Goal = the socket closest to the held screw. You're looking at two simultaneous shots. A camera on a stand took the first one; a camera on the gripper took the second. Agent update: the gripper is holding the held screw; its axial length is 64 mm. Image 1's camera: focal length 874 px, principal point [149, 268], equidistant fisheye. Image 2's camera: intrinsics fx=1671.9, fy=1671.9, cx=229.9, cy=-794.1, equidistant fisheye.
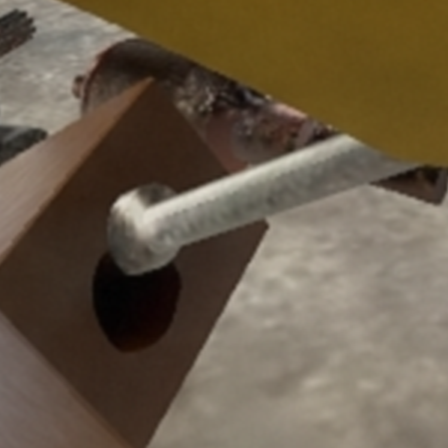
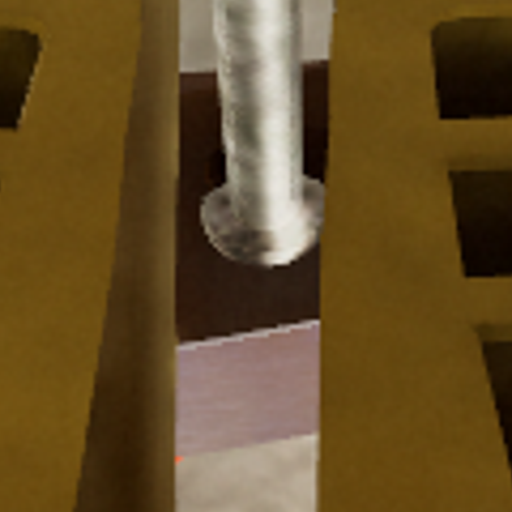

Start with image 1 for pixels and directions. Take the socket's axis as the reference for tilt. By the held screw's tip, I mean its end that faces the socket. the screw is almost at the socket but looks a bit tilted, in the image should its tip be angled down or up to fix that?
its tip should be angled down.

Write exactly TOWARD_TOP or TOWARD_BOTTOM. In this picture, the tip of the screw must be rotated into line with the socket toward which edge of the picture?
TOWARD_BOTTOM

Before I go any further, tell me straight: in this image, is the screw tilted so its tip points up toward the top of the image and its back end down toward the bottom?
Yes

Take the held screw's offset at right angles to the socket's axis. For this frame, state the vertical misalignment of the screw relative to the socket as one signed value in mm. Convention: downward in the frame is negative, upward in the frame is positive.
+5.6 mm
